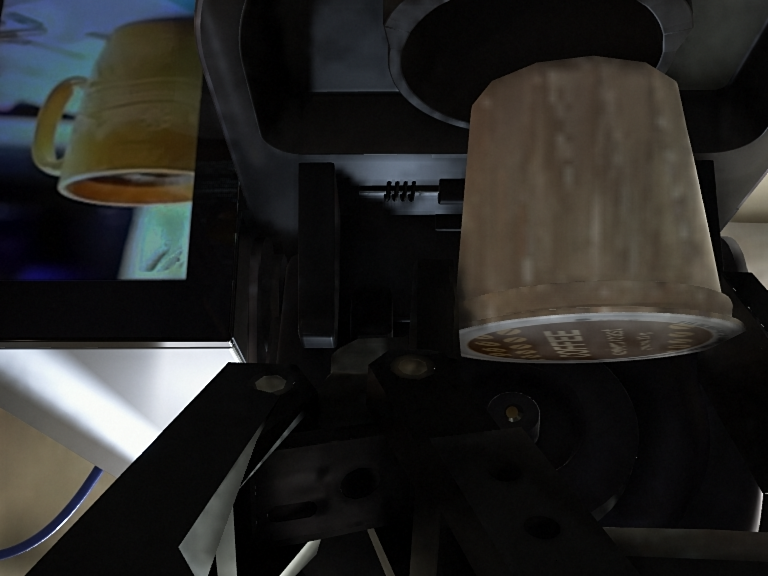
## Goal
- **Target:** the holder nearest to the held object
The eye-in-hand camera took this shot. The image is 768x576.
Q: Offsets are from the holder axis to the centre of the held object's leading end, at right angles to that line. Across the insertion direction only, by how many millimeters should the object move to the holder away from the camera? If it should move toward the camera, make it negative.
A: -6 mm
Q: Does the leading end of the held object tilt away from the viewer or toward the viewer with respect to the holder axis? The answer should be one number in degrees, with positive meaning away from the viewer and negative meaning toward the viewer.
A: -8
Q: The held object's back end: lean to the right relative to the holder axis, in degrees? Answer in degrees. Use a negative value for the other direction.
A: -2
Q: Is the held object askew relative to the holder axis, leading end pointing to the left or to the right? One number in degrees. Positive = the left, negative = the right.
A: -2
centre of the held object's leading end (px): (573, 101)
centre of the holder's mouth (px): (529, 60)
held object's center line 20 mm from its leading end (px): (579, 206)
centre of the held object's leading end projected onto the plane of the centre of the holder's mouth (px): (571, 72)
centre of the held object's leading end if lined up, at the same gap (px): (531, 88)
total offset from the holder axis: 9 mm
